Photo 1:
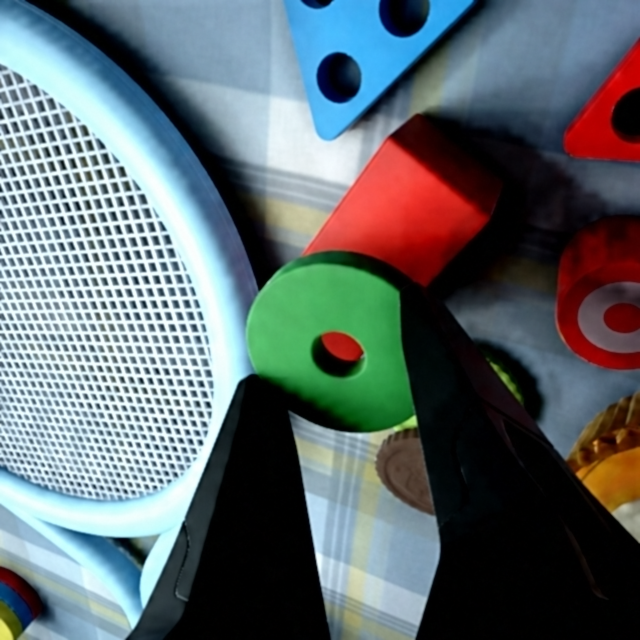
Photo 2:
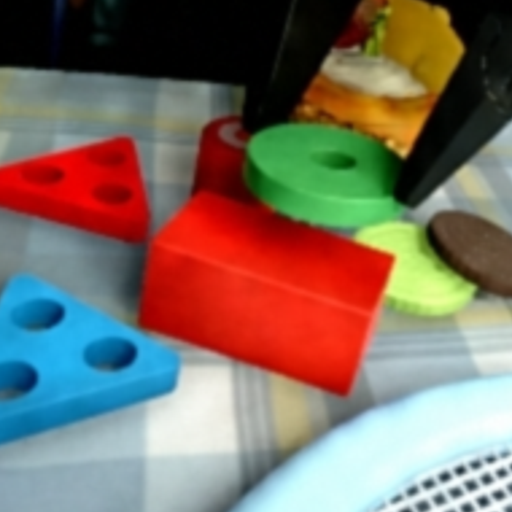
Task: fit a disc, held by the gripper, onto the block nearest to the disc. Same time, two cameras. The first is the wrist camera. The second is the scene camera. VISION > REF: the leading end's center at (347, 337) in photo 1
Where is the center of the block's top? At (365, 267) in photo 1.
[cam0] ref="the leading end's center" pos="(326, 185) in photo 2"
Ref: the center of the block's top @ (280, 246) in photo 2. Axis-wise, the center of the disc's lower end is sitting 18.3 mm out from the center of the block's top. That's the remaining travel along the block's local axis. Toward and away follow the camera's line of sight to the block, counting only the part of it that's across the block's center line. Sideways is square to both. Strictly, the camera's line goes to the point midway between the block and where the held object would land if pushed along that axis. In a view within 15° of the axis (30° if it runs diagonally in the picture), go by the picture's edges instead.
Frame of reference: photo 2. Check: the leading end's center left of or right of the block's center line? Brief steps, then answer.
Leading end at (326, 185), block at (280, 246)
Gap along the axis ≈ 18.3 mm
Pushed straight on, it lands at (312, 242)
Its miss has a component of 30.5 px right
Scale that way ≈ 3.76 px/mm
Offset = 30.5 / 3.76 = 8.1 mm
Final answer: Right

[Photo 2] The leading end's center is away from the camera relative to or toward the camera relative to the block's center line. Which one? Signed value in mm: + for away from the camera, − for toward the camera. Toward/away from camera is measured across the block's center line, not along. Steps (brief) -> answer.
Photo 2: leading end at (326, 185), block at (280, 246)
Photo 1: leading end at (347, 337), block at (365, 267)
Let g be the gap along the axis, d the offset away from photo 2's camera, and s the offset to the right in photo 2
s ≈ 8.1 mm
In photo 2 it looks 17.8 mm out along the axis: 0.82 g + 0.57 d - 0.01 s = 17.8
In photo 1 it looks 6.4 mm across the axis (right is positive): 0.99 d + 0.17 s = 6.4
Solving: g = 18.3 mm, d = 5.1 mm
Final answer: 5.1

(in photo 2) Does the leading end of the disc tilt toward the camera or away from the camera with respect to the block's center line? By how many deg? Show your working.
If it were straight, the disc would be seen about 60° from end-on
It's seen about 64° from end-on
Its rear end leans 64 - 60 = 4° away from the camera, so its leading end points toward the camera
Final answer: Toward, 4°

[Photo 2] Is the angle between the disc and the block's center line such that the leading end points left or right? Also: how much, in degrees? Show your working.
Leading end at (326, 185)
10 mm back along its center line: (334, 151)
If it were straight, that would be at (334, 152)
The difference has a component of 0.7 px left
At about 3.89 px/mm, that's 0.7 / 3.89 = 0.2 mm
Its rear end leans asin(0.2 / 10) = 1° that way, so its leading end points right
Final answer: Right, 1°
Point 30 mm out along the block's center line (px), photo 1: (322, 324)
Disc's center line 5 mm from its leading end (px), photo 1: (341, 348)
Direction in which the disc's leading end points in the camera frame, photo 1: [0.29, -0.49, 0.82]
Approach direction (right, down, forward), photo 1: [0.36, -0.47, 0.81]
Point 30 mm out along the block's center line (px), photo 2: (302, 148)
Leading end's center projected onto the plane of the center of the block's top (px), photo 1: (370, 302)
